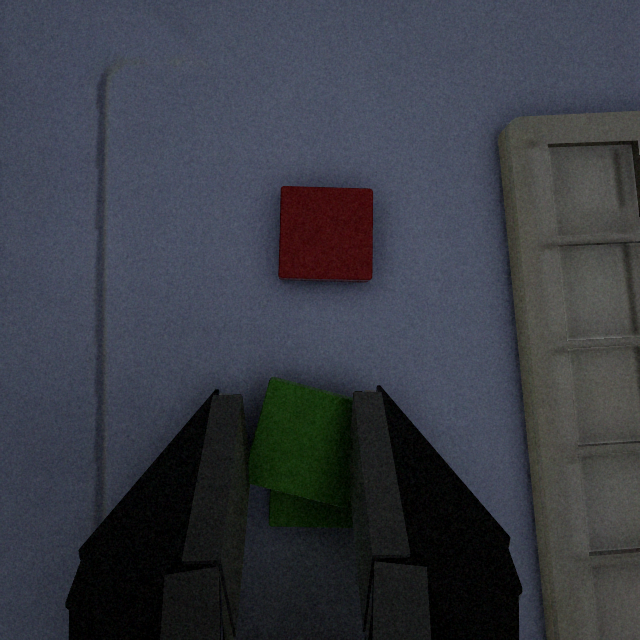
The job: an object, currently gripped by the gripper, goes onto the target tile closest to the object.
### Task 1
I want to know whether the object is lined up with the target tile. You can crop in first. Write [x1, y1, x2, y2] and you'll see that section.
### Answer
[200, 250, 510, 560]
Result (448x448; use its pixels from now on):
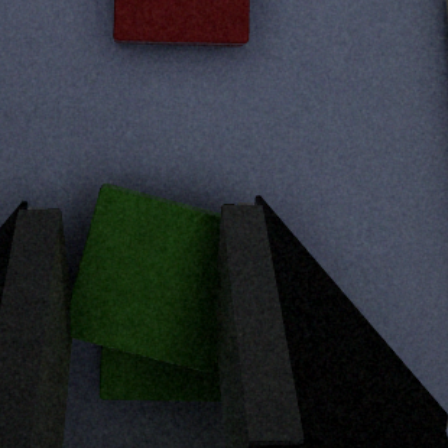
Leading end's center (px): (157, 275)
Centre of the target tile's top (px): (171, 330)
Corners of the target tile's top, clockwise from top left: (103, 256), (243, 260), (239, 403), (97, 400)
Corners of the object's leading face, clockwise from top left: (102, 181), (255, 222), (211, 365), (61, 327)
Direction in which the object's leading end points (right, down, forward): [-0.02, -0.15, 0.99]
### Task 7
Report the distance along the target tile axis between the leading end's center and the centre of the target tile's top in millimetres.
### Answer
Hard to tell from nearly end-on: roughly 9 to 24 mm. A side view would settle it.
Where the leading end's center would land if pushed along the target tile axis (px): (155, 260)
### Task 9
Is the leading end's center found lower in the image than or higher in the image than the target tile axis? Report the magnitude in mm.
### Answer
Higher, 12.6 mm
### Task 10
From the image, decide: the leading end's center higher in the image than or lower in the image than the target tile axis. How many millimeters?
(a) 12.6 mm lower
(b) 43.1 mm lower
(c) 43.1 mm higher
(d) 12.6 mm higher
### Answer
d
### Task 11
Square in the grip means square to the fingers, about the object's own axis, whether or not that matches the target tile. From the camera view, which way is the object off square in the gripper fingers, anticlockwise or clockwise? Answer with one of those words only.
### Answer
clockwise
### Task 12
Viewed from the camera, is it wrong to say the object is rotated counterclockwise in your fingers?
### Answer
Yes
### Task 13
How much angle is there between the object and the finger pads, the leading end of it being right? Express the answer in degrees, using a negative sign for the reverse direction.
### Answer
0
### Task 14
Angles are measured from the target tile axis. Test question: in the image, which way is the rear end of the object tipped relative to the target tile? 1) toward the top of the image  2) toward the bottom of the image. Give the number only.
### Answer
2
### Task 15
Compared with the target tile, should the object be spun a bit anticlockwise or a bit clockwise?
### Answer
anticlockwise
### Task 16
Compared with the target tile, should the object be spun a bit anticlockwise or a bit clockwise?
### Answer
anticlockwise
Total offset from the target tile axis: 12.9 mm
